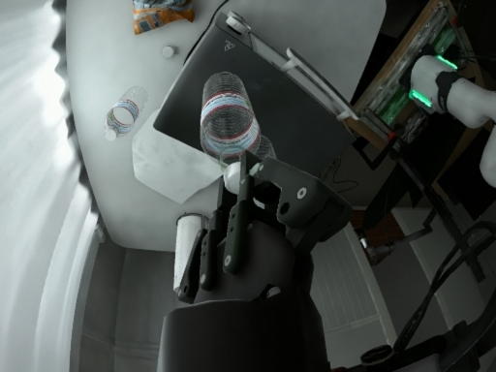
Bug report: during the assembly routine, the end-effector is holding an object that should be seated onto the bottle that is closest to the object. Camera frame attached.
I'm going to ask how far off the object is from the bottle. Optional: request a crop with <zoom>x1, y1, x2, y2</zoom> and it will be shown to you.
<zoom>190, 120, 290, 220</zoom>
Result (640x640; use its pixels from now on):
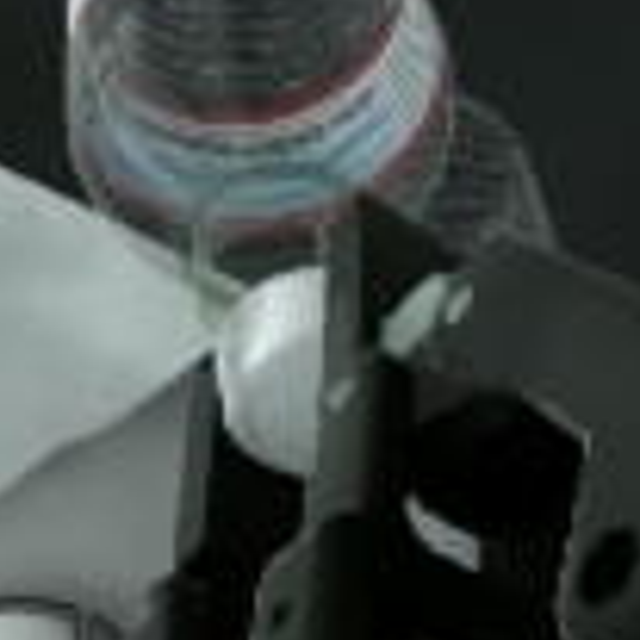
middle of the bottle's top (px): (278, 246)
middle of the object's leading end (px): (320, 348)
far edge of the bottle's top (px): (290, 322)
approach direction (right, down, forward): [-0.13, -0.69, 0.71]
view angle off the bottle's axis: 37°
